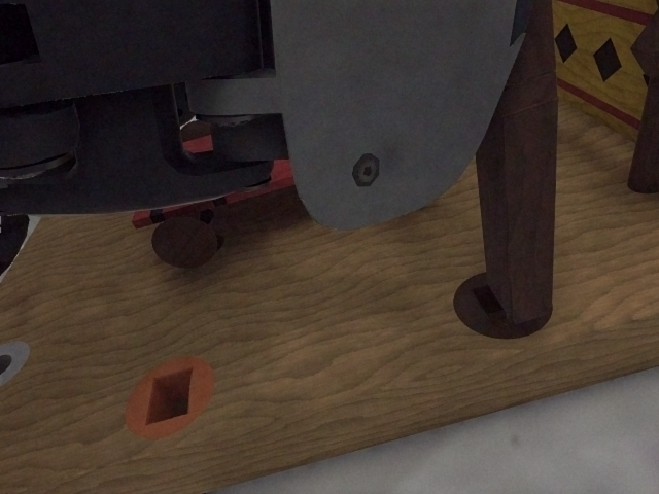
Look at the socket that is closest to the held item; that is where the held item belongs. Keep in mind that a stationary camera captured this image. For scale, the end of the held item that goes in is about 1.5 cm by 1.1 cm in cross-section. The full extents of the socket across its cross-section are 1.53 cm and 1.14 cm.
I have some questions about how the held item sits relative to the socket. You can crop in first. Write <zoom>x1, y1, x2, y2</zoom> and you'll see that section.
<zoom>309, 60, 659, 410</zoom>
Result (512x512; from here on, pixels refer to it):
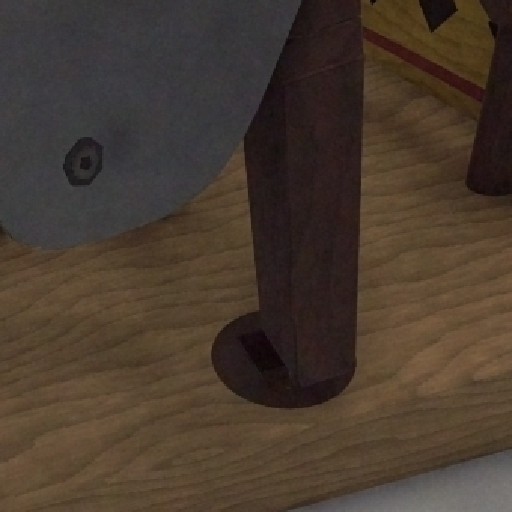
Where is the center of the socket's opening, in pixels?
x=281, y=354
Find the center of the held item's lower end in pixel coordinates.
x=306, y=357
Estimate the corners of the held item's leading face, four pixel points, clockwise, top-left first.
x=267, y=341, x=313, y=326, x=349, y=375, x=299, y=391
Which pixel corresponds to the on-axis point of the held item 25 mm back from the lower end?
x=303, y=258
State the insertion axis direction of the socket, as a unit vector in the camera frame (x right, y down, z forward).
[0.22, 0.76, 0.61]
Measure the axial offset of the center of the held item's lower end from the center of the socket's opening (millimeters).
6.8
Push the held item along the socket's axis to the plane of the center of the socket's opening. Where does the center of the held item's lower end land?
x=305, y=381
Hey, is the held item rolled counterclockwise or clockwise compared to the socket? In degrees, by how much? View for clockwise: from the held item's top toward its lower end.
0.3 degrees counterclockwise
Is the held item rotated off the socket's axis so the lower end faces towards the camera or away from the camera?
Away
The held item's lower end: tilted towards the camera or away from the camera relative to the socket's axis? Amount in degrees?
1.8 degrees away
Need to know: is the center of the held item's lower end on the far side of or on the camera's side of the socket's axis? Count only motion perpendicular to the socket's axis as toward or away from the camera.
Camera's side
